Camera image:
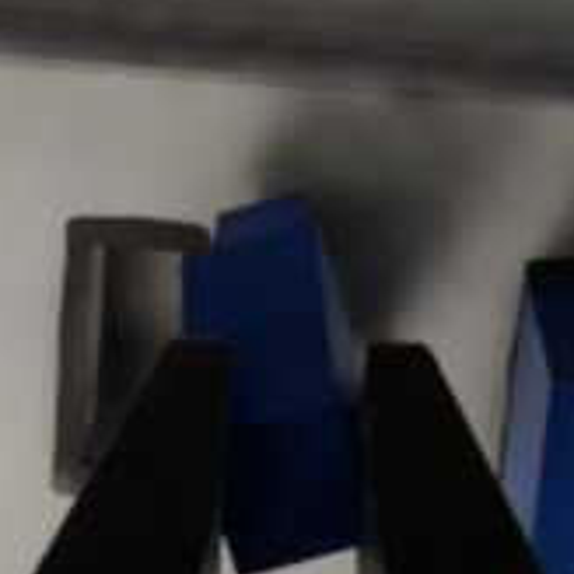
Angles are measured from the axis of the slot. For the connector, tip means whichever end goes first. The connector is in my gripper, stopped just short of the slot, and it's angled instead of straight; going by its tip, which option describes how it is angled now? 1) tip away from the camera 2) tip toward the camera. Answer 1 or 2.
1

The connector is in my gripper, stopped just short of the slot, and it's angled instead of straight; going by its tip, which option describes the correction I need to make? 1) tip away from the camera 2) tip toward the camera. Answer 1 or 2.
2

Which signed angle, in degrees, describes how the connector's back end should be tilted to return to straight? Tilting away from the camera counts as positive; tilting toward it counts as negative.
+3°

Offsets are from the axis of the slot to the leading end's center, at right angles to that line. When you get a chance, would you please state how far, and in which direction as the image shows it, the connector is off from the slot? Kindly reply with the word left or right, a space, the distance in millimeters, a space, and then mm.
right 12.0 mm

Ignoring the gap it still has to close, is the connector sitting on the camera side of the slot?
Yes

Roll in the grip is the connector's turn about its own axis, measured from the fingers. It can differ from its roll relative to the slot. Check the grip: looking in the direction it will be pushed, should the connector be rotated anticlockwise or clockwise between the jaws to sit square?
It should be rotated clockwise between the jaws.

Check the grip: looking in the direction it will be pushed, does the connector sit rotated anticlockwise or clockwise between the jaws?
It sits rotated anticlockwise between the jaws.

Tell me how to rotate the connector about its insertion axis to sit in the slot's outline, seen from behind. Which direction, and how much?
Clockwise, 21 degrees

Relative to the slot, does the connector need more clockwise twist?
Yes.
